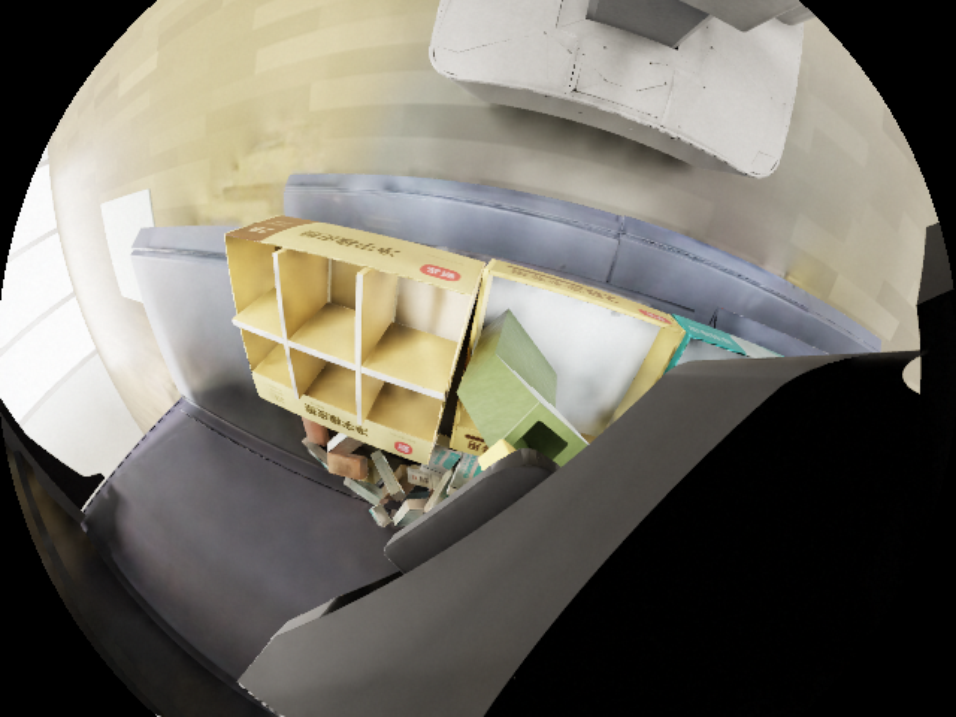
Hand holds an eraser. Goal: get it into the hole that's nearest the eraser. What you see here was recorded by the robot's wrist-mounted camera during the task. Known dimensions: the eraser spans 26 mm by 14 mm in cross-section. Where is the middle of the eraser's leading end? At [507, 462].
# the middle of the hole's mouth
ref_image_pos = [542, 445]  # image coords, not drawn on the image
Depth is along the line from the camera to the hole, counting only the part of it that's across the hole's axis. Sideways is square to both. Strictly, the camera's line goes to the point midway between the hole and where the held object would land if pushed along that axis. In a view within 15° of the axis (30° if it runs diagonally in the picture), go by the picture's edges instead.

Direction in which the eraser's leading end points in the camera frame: [-0.25, -0.37, 0.89]
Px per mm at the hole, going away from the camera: 1.3
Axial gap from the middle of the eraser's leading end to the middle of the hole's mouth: 3.2 mm
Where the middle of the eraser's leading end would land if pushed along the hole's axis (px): [504, 457]
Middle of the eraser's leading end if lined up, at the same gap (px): [545, 449]
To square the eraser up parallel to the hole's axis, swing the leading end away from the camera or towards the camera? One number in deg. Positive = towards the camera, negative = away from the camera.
7.0
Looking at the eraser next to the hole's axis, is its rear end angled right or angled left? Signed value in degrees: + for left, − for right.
3.1
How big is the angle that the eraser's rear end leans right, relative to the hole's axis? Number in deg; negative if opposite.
-3.1
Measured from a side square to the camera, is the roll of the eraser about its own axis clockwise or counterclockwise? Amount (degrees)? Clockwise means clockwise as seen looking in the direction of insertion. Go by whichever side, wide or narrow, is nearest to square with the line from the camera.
Counterclockwise, 18.1°
